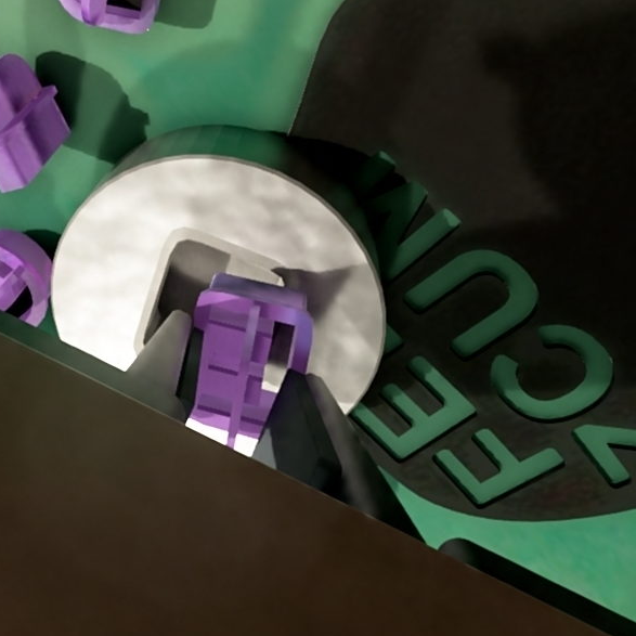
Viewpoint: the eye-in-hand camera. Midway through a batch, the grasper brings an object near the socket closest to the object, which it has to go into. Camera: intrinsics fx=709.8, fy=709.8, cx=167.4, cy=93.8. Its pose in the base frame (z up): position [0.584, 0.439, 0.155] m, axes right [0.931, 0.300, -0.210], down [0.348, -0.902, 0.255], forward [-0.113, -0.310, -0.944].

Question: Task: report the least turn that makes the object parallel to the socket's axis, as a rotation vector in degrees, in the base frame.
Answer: [4, 2, 0]
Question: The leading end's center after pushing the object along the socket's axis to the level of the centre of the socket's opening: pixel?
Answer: [252, 326]
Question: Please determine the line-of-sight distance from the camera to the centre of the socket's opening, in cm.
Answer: 15.2 cm
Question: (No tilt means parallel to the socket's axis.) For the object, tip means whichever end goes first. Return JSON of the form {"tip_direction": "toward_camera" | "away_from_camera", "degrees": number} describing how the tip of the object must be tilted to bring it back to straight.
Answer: {"tip_direction": "toward_camera", "degrees": 4}
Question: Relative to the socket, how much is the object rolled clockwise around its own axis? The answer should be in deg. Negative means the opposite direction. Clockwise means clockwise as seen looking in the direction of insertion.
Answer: -11
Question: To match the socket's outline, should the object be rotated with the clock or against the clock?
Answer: with
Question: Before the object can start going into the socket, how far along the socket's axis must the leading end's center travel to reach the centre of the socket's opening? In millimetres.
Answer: 3.5 mm
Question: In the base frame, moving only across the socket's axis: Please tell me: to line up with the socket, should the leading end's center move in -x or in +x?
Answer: -x
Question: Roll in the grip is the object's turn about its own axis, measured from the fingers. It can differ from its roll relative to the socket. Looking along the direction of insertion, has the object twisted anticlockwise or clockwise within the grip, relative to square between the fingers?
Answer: anticlockwise
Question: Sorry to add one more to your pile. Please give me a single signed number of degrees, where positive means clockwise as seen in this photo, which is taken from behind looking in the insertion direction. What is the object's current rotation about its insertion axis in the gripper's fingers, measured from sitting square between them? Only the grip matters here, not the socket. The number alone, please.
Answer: -14
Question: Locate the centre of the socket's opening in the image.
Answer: [209, 315]
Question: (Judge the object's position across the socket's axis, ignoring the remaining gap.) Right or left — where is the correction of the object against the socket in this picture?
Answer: Left
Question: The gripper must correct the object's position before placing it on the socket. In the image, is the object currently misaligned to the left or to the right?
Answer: To the right
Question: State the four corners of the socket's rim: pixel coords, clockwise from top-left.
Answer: [177, 233], [290, 277], [240, 394], [135, 350]
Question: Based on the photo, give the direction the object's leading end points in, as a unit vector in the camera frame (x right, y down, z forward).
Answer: [0.21, -0.18, 0.96]
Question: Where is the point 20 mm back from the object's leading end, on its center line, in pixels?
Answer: [239, 396]
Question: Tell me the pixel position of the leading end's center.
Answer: [251, 336]
